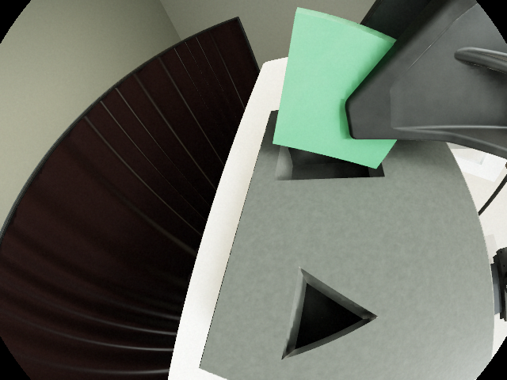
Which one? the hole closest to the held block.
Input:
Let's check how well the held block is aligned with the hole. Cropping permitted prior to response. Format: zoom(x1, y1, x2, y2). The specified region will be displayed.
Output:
zoom(200, 0, 480, 280)
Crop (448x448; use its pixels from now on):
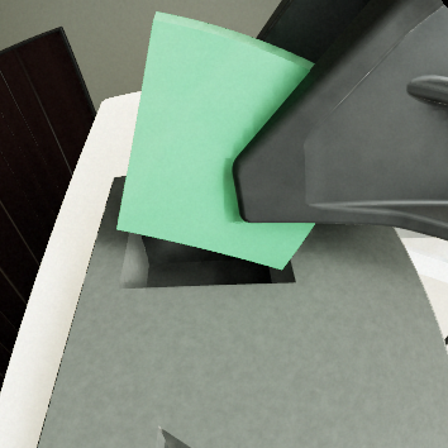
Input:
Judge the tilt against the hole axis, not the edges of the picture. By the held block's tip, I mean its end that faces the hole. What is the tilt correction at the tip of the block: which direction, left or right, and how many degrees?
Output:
Right, 23°
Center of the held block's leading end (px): (202, 209)
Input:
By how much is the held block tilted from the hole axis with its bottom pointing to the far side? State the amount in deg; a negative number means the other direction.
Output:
+1
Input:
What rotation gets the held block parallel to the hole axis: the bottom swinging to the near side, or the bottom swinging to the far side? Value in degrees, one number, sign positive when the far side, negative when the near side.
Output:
-1
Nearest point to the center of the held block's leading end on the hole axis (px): (201, 209)
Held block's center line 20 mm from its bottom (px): (231, 132)
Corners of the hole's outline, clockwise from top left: (133, 209), (271, 199), (296, 282), (118, 289)
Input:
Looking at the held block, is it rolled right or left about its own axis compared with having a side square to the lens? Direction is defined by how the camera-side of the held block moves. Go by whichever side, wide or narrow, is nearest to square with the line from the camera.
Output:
Right
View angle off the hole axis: 48 deg
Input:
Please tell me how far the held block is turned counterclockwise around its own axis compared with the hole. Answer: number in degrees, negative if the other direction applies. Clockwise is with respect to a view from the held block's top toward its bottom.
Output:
+1
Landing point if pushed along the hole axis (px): (205, 237)
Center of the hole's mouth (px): (204, 238)
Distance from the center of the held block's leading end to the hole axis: 0.03 cm
